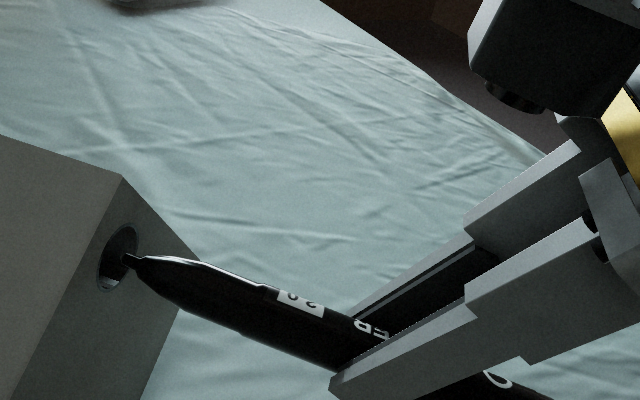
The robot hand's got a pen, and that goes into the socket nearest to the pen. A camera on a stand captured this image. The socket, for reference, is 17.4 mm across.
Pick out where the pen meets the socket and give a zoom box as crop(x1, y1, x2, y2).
crop(10, 110, 280, 380)
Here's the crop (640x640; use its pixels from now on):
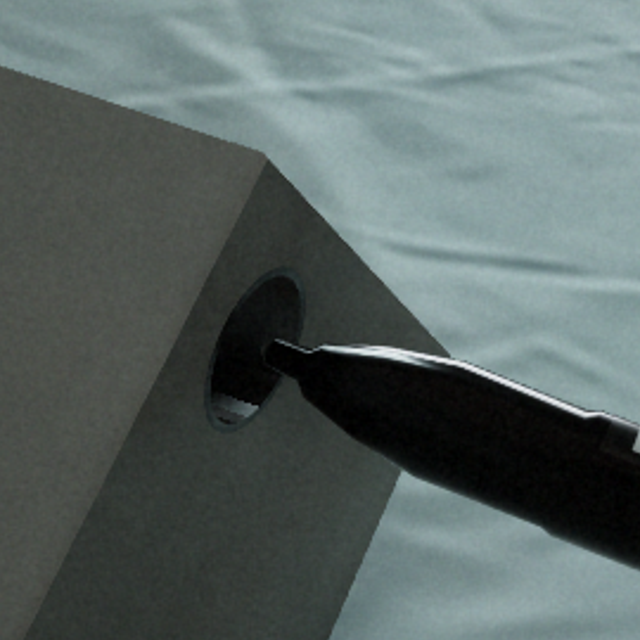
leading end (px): (260, 347)
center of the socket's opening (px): (257, 349)
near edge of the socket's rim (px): (223, 337)
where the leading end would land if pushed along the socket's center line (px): (258, 346)
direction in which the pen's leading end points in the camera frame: [-0.93, -0.37, -0.02]
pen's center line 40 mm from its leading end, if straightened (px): (590, 464)
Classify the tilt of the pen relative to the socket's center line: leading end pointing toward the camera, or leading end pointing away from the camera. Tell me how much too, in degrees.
toward, 10 deg
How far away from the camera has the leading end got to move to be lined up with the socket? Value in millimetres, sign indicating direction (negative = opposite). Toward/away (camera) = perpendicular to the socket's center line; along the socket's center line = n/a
+0.2
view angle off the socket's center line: 65 deg
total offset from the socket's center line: 0.4 mm
